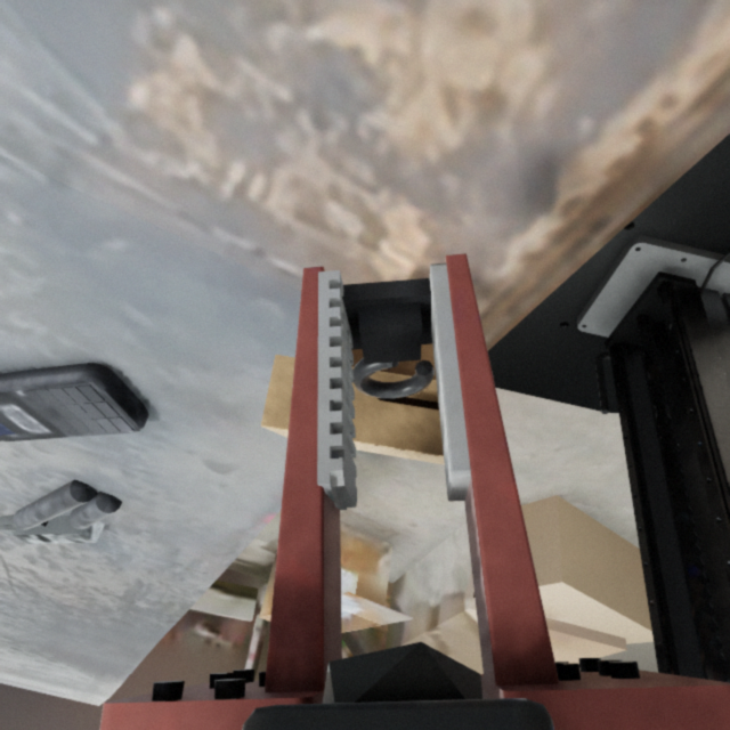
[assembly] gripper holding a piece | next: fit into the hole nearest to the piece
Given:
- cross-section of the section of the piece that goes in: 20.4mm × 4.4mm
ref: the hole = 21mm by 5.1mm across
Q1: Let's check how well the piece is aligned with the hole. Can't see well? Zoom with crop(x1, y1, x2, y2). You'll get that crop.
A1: crop(280, 280, 510, 510)
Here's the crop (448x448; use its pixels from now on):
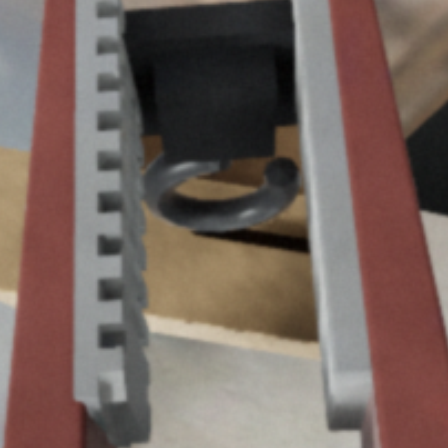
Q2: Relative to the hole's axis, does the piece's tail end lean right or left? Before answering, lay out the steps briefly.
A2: Leading end at [222, 223]
30 mm back along its center line: [215, 100]
If it were straight, that would be at [225, 180]
The difference has a component of 9.5 px left
At about 9.28 px/mm, that's 9.5 / 9.28 = 1.0 mm
Its tail end leans asin(1.0 / 30) = 2° that way, so its leading end points right
Final answer: left
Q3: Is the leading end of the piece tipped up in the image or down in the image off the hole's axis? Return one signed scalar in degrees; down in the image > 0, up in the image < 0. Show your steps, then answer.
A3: Leading end at [222, 223]
30 mm back along its center line: [215, 100]
If it were straight, that would be at [225, 180]
The difference has a component of 83.7 px up in the image
At about 9.04 px/mm, that's 83.7 / 9.04 = 9.3 mm
Its tail end leans asin(9.3 / 30) = 18° that way, so its leading end points down in the image
Final answer: 18
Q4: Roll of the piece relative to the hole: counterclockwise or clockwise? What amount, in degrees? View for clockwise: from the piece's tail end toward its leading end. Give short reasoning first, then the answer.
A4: Across its leading end, its midline runs from [185, 225] to [258, 220]
Matched to the hole, that would run from [185, 218] to [258, 228]
So it's rolled about 13° counterclockwise
Final answer: 13° counterclockwise
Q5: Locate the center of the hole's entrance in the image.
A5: [258, 227]
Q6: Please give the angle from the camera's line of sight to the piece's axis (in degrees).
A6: 27
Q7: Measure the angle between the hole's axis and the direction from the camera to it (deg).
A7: 9
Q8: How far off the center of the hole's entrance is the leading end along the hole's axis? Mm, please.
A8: Hard to tell from nearly end-on: probably 0 to 11 mm. A side view would help.
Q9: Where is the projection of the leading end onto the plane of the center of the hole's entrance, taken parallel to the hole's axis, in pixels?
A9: [221, 228]
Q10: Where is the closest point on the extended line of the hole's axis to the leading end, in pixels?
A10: [260, 221]
